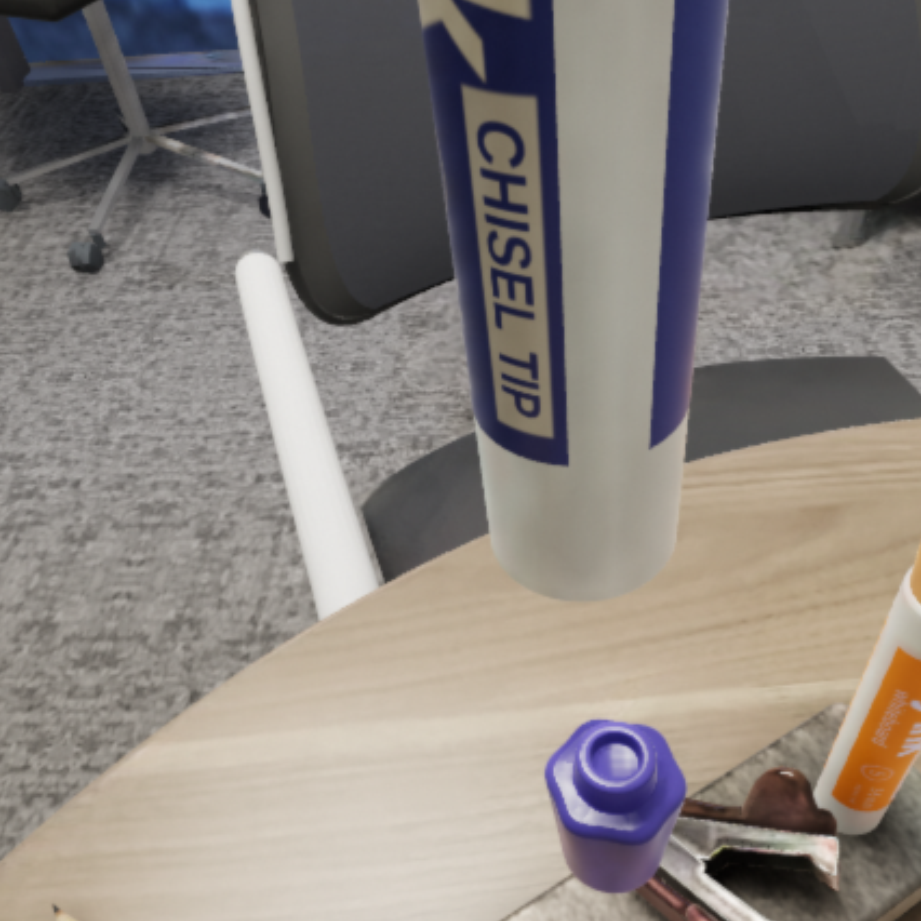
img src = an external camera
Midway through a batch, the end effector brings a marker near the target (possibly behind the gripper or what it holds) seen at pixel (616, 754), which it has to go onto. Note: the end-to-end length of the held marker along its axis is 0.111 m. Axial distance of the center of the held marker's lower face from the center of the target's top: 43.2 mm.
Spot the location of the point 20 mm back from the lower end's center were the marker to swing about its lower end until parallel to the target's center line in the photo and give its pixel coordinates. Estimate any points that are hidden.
(580, 357)
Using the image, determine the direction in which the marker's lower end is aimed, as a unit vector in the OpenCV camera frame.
[0.07, 0.64, 0.77]
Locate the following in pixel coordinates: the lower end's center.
(582, 532)
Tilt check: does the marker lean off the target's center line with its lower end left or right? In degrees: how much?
0°
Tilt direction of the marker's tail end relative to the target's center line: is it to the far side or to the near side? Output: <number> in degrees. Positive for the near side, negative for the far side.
-1
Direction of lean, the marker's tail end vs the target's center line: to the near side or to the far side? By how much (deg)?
1° to the far side
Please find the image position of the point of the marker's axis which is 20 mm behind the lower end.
(579, 355)
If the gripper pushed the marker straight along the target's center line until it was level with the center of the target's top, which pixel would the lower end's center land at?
(585, 755)
